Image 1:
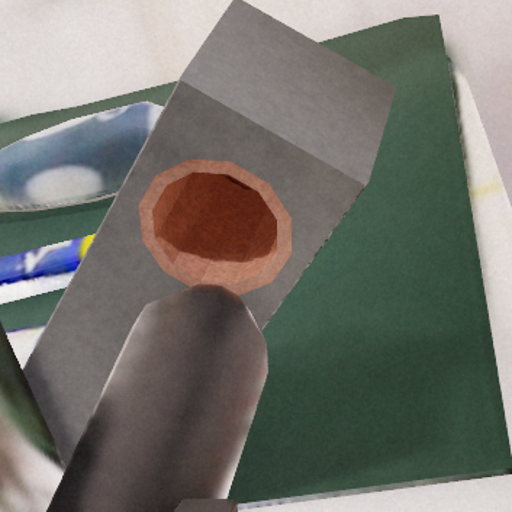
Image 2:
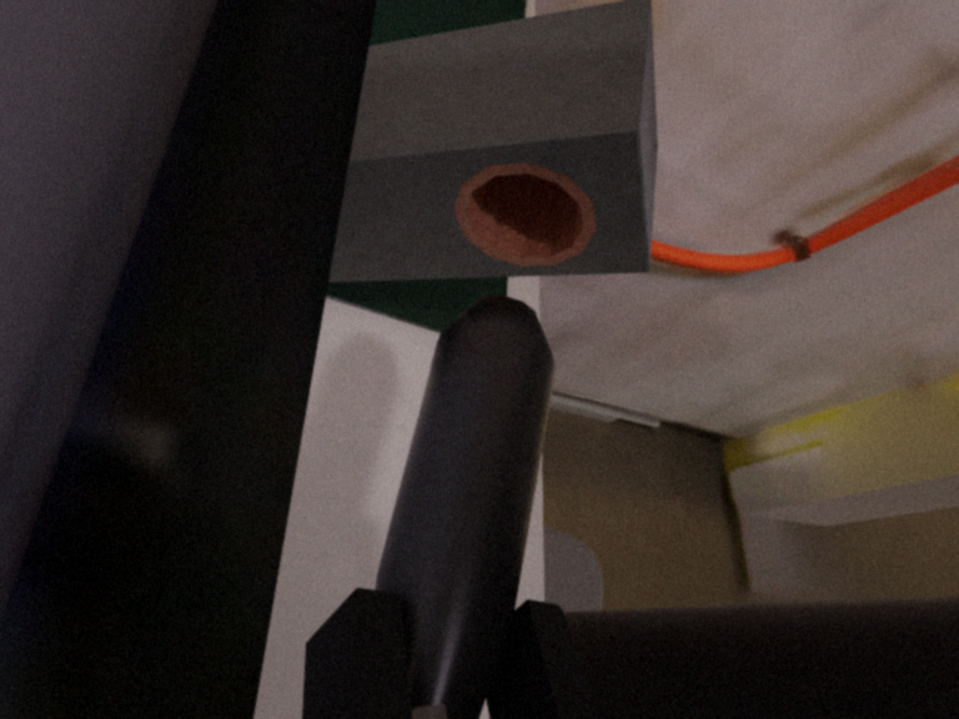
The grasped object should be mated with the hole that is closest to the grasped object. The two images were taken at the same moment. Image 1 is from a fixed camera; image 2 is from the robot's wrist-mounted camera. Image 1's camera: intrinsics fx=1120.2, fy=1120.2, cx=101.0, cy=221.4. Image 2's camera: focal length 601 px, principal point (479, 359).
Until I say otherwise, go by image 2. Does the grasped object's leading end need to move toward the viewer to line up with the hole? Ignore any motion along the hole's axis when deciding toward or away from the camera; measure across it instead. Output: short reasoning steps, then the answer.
Image 2: leading end at (504, 315), hole at (524, 219)
Image 1: leading end at (212, 315), hole at (214, 229)
Let g be the gap along the axis, d the offset away from image 2's camera, and s the offset to the right in image 2
s ≈ 0.1 mm
In image 2 it looks 19.3 mm out along the axis: 0.72 g + 0.69 d = 19.3
In image 1 it looks 6.4 mm across the axis (right is positive): 0.9 d + 0.44 s = 6.4
Solving: g = 20.0 mm, d = 7.1 mm
Answer: Yes
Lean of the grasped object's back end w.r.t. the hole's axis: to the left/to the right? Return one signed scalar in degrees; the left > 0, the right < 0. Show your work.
Leading end at (504, 315)
50 mm back along its center line: (449, 568)
If it were straight, that would be at (451, 567)
The difference has a component of 1.2 px to the left
At about 6.18 px/mm, that's 1.2 / 6.18 = 0.2 mm
Its back end leans asin(0.2 / 50) = 0° that way
Answer: 0
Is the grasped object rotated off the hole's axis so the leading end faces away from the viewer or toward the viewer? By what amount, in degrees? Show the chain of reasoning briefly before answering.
Leading end at (504, 315)
50 mm back along its center line: (449, 568)
If it were straight, that would be at (451, 567)
The difference has a component of 1.9 px away from the viewer
At about 1.23 px/mm, that's 1.9 / 1.23 = 1.5 mm
Its back end leans asin(1.5 / 50) = 2° that way, so its leading end points toward the viewer
Answer: 2° toward
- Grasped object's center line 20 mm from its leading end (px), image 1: (183, 389)
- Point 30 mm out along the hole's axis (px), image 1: (169, 320)
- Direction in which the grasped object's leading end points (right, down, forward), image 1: [0.31, -0.53, 0.79]
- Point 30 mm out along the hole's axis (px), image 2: (498, 338)
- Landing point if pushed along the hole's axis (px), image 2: (519, 242)
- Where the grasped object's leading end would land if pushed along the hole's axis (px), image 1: (238, 256)
